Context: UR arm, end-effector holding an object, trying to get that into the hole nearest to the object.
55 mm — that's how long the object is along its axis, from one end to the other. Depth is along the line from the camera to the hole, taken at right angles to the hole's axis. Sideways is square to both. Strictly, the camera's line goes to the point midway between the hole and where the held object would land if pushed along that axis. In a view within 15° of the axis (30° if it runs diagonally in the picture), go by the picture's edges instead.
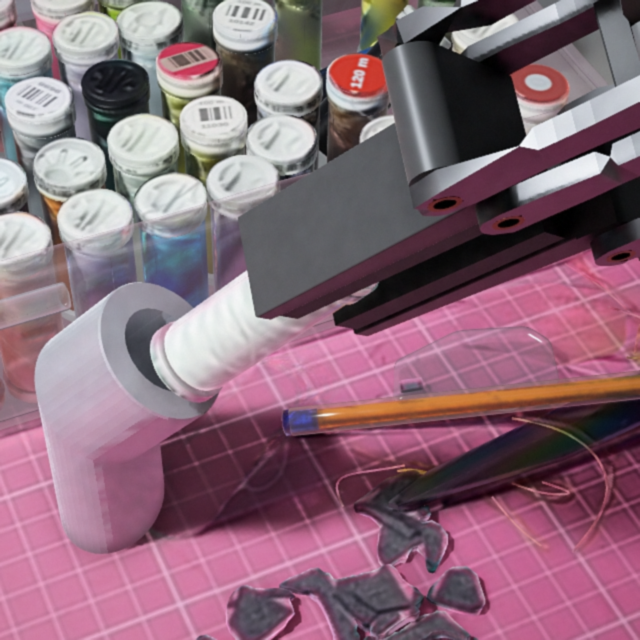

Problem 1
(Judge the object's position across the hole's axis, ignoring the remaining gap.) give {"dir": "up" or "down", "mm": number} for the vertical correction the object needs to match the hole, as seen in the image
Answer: {"dir": "up", "mm": 6}
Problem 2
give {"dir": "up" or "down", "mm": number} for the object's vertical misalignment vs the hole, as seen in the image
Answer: {"dir": "down", "mm": 6}
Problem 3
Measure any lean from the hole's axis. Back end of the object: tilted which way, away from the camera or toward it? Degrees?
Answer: Away from the camera, 4.5°
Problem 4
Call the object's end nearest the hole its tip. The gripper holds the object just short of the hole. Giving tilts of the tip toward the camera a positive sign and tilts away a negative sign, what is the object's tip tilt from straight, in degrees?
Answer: +4.5°
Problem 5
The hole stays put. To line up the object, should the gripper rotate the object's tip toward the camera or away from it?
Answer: Rotate the tip 4.5° away from the camera.
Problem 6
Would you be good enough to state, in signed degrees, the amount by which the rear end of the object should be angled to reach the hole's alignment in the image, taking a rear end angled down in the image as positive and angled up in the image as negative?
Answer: +1.8°
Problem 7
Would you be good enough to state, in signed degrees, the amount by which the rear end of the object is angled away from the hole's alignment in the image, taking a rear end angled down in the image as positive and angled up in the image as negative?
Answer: -1.8°
